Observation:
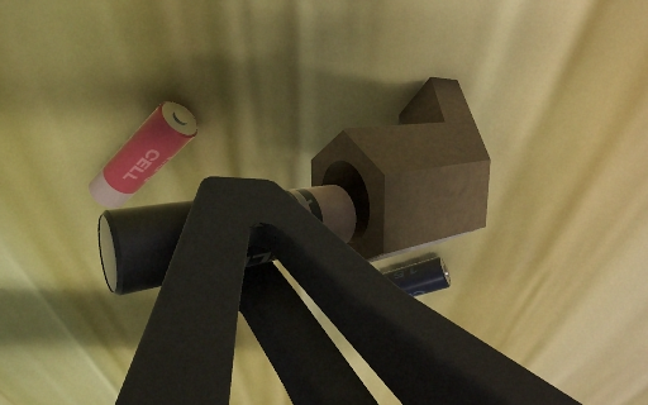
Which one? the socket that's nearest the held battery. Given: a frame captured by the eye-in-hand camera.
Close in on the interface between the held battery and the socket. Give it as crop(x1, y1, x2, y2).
crop(70, 35, 440, 405)
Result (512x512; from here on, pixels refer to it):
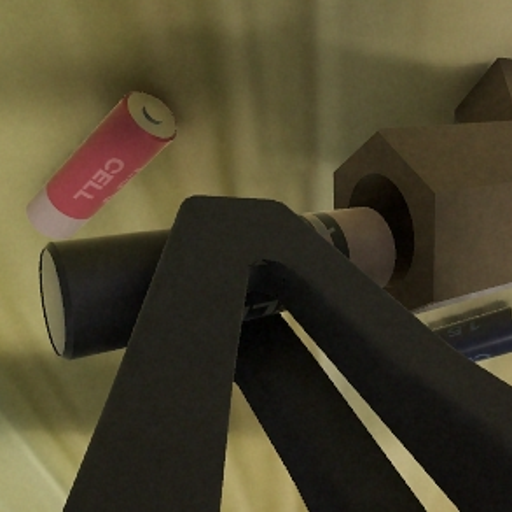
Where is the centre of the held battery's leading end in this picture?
x=374, y=247
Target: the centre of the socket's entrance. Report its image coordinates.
x=378, y=230
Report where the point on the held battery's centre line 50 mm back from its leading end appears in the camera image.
x=55, y=301
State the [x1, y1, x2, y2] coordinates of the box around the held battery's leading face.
[349, 207, 401, 288]
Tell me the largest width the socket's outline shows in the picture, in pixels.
115 px
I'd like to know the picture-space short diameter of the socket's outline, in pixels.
65 px
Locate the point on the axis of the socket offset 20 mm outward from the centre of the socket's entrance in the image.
x=272, y=249
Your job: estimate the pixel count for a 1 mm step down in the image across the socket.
5.8
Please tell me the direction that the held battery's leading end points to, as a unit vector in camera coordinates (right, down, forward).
[0.79, -0.11, 0.61]
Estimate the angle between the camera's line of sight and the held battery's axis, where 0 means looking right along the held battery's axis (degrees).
50.5°
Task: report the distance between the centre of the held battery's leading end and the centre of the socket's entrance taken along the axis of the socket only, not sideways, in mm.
1 mm
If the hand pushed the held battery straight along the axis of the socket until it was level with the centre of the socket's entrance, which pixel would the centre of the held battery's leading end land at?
x=380, y=246
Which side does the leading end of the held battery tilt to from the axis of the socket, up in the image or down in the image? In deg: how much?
down, 1.1°
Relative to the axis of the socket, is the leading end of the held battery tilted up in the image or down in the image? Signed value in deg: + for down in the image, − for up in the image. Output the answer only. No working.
+1.1
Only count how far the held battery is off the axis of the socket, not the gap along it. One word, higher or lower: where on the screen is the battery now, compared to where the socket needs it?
lower
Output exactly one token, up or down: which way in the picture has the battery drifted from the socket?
down
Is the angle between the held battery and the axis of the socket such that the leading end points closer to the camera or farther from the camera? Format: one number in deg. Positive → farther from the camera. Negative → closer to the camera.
+6.0
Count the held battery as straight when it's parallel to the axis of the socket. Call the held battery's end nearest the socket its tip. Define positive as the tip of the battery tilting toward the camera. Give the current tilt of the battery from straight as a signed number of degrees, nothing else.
-6.0
